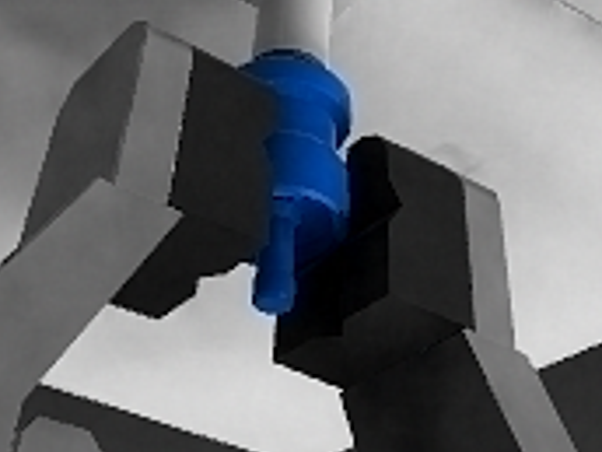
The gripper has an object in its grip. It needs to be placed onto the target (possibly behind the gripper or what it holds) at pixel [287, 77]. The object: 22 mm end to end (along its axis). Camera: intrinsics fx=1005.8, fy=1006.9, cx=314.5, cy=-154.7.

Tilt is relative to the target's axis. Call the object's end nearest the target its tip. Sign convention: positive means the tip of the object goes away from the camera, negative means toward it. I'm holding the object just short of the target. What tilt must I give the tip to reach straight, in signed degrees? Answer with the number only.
-4
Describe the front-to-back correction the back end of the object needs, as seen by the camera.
Leaning away from the camera
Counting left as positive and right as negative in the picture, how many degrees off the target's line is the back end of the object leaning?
-3°
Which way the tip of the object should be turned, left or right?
It should be turned to the right.
